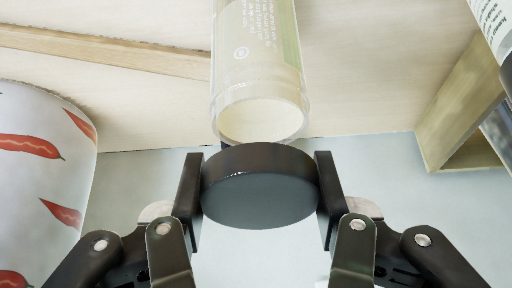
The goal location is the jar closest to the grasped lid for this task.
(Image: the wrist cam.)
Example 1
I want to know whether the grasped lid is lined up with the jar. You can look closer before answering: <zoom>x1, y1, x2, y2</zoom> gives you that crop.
<zoom>160, 40, 380, 260</zoom>
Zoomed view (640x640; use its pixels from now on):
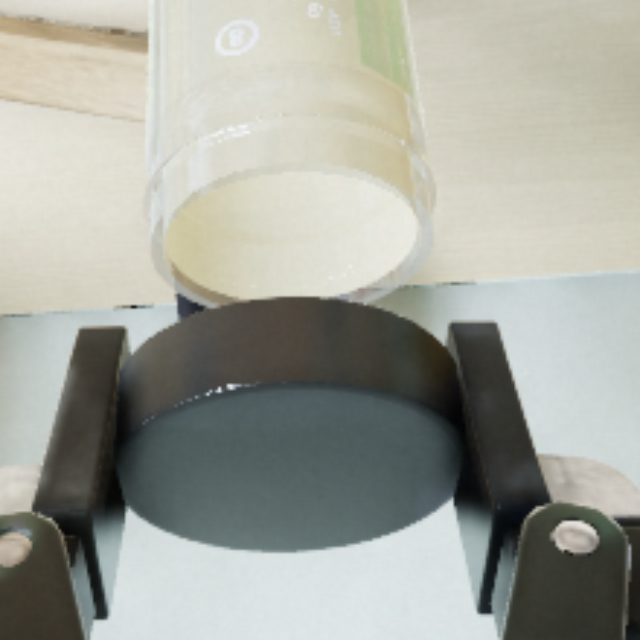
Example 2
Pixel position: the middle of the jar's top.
(292, 250)
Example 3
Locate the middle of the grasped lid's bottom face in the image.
(287, 400)
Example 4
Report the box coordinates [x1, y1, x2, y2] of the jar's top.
[150, 163, 435, 318]
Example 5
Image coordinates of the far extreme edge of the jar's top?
(295, 319)
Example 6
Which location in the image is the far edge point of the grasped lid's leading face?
(293, 481)
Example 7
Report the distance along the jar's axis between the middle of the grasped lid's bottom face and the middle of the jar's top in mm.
26 mm
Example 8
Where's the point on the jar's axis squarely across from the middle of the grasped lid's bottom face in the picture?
(301, 401)
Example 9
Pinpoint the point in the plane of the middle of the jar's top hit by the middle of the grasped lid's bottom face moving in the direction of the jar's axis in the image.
(279, 249)
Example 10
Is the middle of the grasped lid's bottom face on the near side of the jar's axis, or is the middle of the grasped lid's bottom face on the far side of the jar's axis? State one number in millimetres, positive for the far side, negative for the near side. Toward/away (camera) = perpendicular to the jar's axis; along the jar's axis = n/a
-1
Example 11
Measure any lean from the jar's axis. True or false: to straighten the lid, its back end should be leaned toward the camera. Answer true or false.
false
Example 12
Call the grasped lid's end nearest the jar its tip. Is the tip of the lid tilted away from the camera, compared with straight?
Yes
